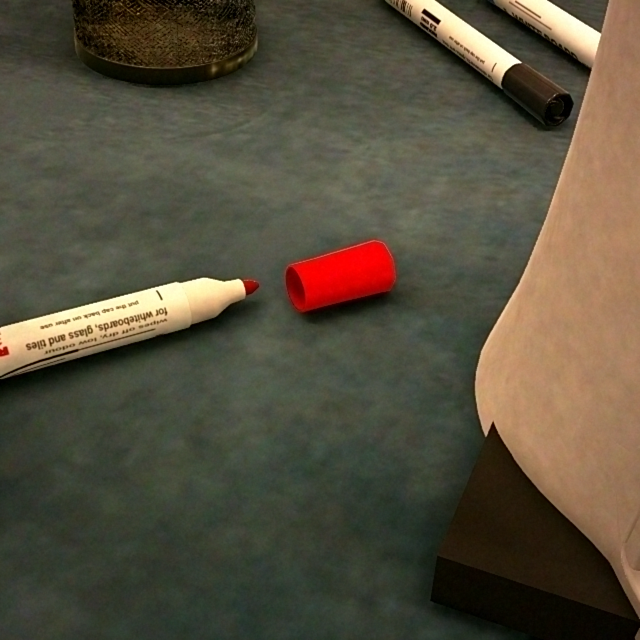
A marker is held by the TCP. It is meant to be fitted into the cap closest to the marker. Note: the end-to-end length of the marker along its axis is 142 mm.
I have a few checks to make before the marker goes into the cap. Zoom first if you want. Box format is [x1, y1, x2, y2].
[150, 200, 350, 400]
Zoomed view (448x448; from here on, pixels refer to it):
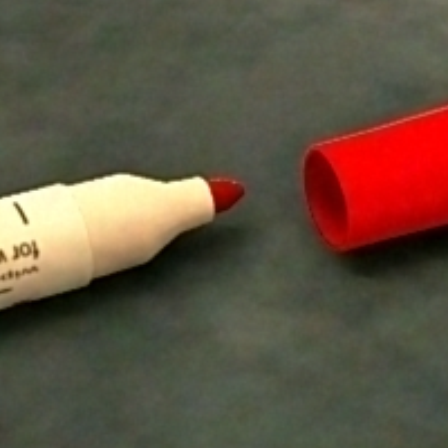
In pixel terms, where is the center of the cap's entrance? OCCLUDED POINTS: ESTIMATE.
x=325, y=199
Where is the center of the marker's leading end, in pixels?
x=242, y=189
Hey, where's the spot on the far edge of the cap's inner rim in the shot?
x=309, y=203
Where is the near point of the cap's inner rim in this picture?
x=343, y=194
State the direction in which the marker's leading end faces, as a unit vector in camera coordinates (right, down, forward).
[0.88, -0.25, 0.41]
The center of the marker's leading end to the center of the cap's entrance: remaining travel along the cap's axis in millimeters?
8.5 mm
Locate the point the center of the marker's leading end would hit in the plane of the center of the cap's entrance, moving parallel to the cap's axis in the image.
x=296, y=175
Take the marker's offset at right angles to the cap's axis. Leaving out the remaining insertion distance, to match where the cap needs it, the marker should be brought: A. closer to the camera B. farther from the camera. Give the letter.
A
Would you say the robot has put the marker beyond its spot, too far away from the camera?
Yes
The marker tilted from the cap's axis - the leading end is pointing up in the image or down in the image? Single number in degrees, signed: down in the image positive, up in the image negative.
0.0
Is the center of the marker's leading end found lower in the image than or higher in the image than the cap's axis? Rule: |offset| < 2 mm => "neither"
Higher
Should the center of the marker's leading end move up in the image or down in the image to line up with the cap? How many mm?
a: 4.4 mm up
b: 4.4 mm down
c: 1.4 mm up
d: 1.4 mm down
b
